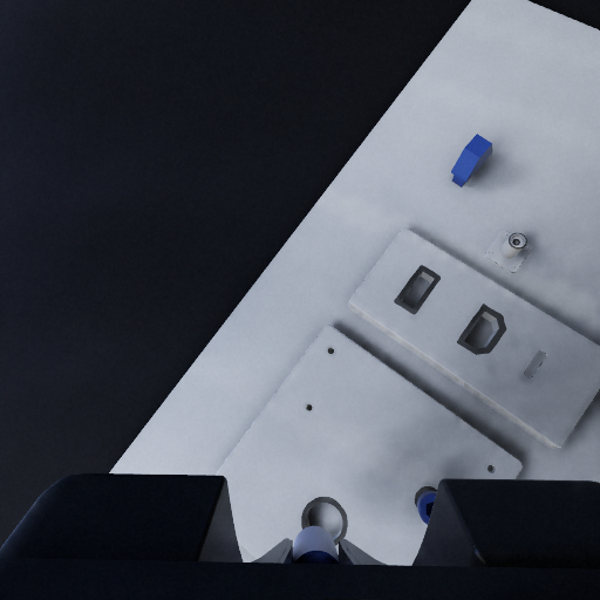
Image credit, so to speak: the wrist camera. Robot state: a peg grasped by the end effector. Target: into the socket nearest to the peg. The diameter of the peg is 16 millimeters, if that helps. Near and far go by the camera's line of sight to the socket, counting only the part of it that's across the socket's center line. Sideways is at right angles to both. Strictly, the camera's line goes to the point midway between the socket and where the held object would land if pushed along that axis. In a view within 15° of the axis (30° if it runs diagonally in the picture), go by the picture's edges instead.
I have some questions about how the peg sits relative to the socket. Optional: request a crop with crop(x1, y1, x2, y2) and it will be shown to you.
crop(250, 440, 400, 590)
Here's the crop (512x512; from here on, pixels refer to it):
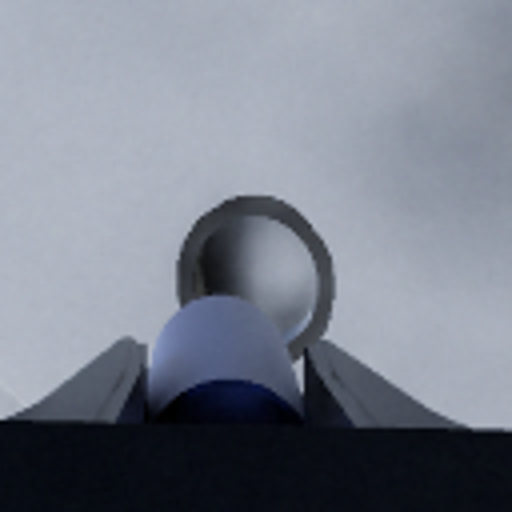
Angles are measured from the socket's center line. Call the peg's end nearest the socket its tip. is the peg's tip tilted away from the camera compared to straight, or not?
yes
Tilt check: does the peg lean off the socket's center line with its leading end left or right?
Left
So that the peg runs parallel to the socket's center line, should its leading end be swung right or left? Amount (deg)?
5° right
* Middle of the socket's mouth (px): (255, 283)
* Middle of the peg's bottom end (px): (220, 373)
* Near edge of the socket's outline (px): (280, 222)
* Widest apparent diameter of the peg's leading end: 161 px
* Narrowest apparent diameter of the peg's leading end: 141 px
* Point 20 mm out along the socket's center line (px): (238, 326)
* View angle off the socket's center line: 15°
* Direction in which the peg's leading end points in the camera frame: [0.01, 0.34, 0.94]
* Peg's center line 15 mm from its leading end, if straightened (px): (201, 420)
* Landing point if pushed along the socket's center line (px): (254, 288)
